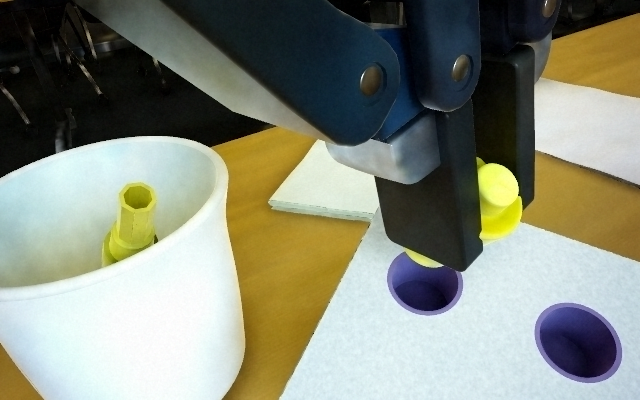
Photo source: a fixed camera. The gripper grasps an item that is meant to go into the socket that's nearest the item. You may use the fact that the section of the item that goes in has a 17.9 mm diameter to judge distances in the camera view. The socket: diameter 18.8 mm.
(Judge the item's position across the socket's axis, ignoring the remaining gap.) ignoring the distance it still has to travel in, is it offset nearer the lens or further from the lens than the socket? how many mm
further from the lens, 1 mm

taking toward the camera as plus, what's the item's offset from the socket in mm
-1 mm

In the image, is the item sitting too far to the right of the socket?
No

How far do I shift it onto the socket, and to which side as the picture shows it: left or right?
2 mm to the right

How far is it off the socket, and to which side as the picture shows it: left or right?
2 mm to the left

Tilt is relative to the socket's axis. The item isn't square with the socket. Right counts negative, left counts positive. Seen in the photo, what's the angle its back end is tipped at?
-20°

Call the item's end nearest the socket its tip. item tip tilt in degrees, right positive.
-20

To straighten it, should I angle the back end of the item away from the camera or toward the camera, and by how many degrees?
Away from the camera, 5 degrees
